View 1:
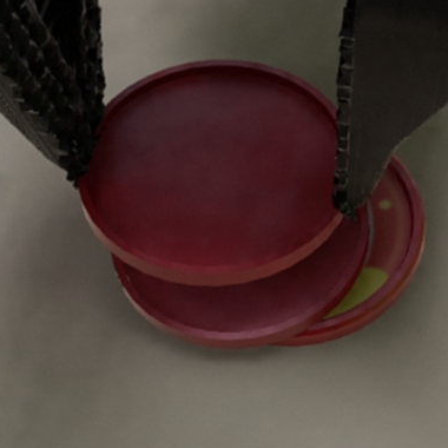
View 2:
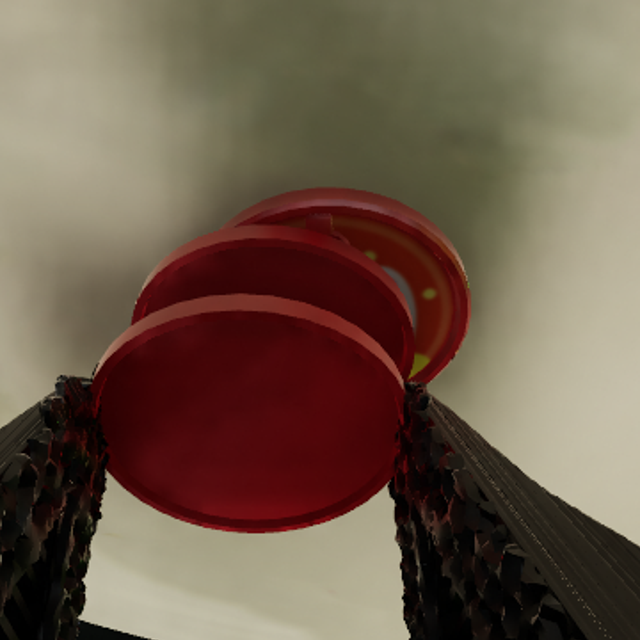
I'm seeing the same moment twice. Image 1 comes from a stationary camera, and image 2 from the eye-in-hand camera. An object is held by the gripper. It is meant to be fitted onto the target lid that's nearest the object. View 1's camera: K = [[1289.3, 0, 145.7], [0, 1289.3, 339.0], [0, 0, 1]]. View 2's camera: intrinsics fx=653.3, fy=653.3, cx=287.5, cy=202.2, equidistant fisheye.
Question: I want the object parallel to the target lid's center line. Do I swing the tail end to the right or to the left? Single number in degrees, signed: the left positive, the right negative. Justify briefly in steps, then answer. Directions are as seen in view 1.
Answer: Leading end at [215, 176]
10 mm back along its center line: [212, 139]
If it were straight, that would be at [207, 142]
The difference has a component of 5.5 px to the right
At about 5.71 px/mm, that's 5.5 / 5.71 = 1.0 mm
Its tail end leans asin(1.0 / 10) = 6° that way, so its leading end points to the left
So: 6
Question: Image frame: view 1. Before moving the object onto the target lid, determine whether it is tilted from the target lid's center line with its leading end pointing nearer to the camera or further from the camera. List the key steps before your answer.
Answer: If it were straight, the object would be seen about 36° from end-on
It's seen about 40° from end-on
Its tail end leans 40 - 36 = 4° further from the camera, so its leading end points nearer to the camera
So: Nearer
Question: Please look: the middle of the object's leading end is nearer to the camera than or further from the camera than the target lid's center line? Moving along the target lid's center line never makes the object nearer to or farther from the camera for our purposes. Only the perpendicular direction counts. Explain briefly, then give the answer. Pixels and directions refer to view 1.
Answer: View 1: leading end at [215, 176], target lid at [237, 224]
View 2: leading end at [248, 421], target lid at [270, 356]
Let g be the gap along the axis, d the offset away from view 1's camera, and s the offset to the right in view 1
s ≈ -2.0 mm
In view 1 it looks 9.5 mm out along the axis: 0.56 g + 0.83 d + 0.01 s = 9.5
In view 2 it looks 10.7 mm out along the axis: 0.71 g - 0.64 d - 0.3 s = 10.7
Solving: g = 15.3 mm, d = 1.2 mm
So: Further
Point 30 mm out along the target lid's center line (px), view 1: [216, 128]
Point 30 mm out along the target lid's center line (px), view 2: [253, 501]
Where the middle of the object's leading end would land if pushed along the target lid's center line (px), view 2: [258, 354]
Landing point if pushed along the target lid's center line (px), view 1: [226, 222]
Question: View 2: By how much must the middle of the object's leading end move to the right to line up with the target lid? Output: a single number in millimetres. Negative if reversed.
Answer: 2.2
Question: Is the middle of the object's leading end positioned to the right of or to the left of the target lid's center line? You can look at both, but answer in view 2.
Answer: Left
